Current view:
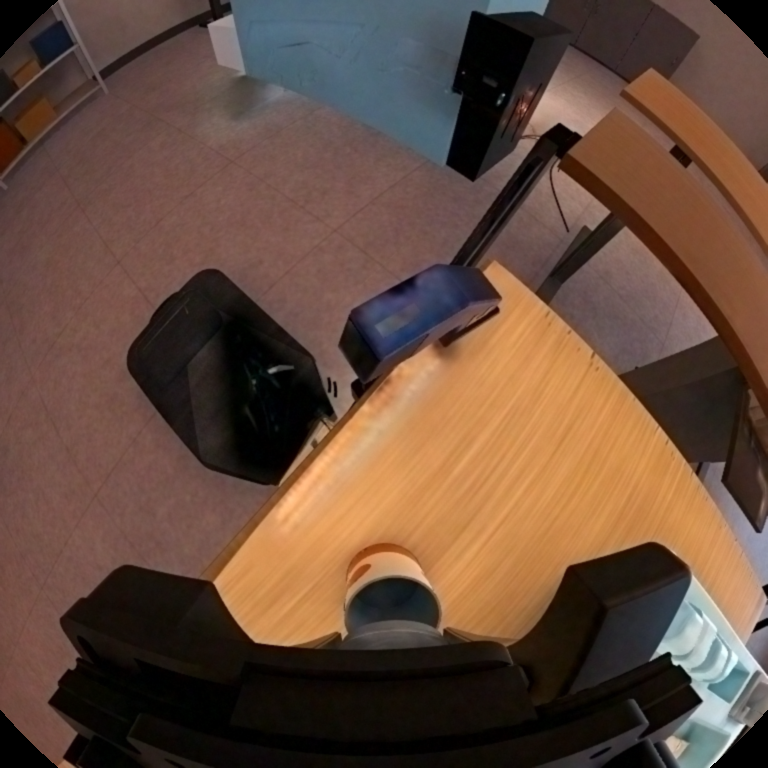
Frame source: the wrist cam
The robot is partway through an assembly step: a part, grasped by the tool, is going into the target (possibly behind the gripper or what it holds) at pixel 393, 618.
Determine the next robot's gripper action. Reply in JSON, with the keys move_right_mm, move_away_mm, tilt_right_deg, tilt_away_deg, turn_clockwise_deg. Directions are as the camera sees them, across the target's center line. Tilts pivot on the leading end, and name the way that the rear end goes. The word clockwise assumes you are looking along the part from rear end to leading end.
{"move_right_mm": 2.7, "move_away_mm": -3.9, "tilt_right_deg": 7, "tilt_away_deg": -26, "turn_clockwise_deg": 0}
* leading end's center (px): (392, 647)
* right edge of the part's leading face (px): (444, 640)
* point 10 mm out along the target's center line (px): (395, 628)
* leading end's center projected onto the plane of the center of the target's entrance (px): (388, 626)
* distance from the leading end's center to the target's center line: 5 mm
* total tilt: 27°
